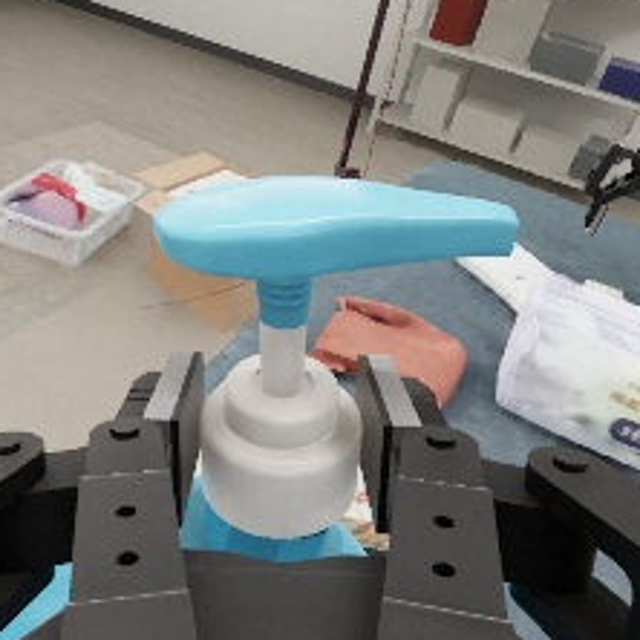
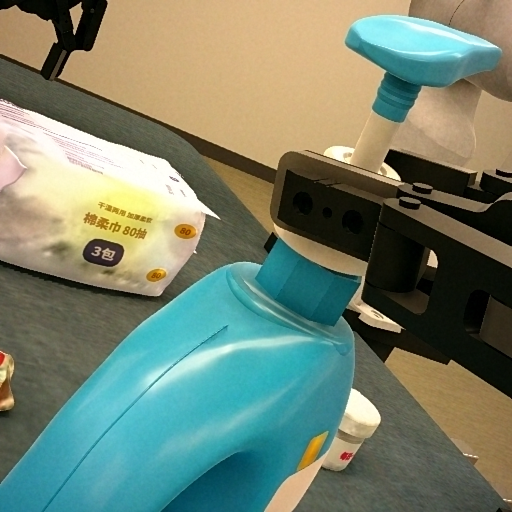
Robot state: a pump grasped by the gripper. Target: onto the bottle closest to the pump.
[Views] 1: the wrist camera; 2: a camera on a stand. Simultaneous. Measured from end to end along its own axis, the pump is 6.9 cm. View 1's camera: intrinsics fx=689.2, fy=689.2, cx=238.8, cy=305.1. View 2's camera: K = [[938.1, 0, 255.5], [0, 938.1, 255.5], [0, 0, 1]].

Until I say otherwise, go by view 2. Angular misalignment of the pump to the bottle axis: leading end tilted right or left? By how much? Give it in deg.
6 degrees right

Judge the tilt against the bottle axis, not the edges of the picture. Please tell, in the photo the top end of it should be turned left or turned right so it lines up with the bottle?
right

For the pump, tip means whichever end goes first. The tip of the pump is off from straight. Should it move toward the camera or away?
toward

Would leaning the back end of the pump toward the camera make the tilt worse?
Yes

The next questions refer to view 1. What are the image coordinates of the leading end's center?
(278, 476)

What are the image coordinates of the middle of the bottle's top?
(276, 490)

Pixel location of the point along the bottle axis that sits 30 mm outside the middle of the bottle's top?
(307, 392)

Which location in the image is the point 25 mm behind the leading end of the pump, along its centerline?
(281, 389)

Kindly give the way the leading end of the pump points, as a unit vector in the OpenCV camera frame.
[0.01, 0.86, 0.51]

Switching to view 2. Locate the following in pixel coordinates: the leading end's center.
(328, 242)

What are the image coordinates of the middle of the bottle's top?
(322, 255)

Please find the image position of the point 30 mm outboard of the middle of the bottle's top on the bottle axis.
(373, 170)

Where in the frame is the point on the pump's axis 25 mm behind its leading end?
(362, 170)

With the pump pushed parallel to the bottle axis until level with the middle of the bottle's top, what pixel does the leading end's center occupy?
(321, 254)

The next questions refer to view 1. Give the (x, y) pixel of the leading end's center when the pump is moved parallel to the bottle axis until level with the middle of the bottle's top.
(274, 489)

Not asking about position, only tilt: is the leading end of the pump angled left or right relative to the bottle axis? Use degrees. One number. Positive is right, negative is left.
11

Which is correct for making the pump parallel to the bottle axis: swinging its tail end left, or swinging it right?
Right
